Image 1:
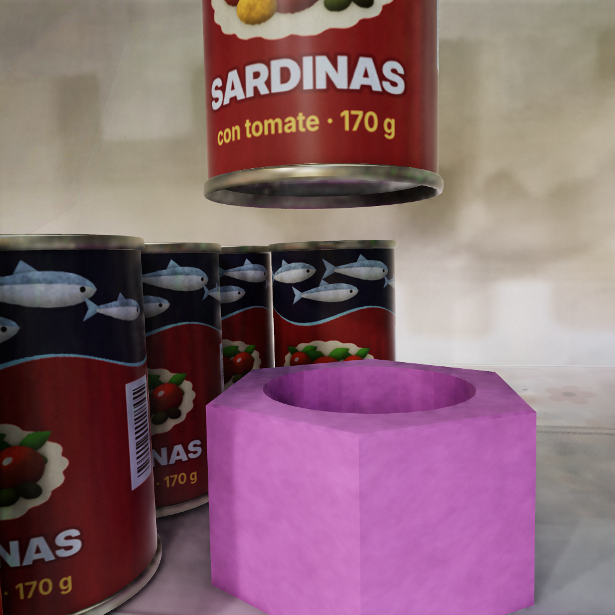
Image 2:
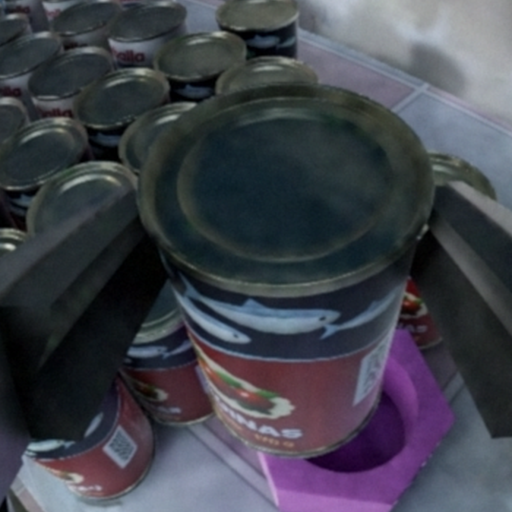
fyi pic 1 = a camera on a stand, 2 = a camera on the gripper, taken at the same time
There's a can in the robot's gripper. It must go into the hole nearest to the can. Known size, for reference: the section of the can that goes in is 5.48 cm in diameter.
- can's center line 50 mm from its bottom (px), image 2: [290, 283]
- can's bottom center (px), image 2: [294, 375]
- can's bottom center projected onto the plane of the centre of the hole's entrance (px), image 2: [296, 429]
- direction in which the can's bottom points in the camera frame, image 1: [0.02, 1.00, 0.08]
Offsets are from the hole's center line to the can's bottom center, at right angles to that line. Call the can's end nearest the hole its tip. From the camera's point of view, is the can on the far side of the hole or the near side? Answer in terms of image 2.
The near side
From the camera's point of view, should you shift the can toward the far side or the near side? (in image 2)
The far side
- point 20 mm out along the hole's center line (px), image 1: [366, 313]
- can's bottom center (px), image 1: [322, 197]
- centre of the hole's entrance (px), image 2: [347, 404]
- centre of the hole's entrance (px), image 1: [367, 385]
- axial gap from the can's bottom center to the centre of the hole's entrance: 0.0491 m
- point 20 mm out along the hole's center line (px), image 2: [351, 383]
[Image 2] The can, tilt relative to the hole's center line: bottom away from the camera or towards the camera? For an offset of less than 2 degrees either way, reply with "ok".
ok
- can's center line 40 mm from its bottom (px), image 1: [320, 19]
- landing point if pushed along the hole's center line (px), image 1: [325, 404]
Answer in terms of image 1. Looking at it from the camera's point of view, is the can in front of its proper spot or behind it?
front
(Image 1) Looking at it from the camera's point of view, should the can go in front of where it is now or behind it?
behind
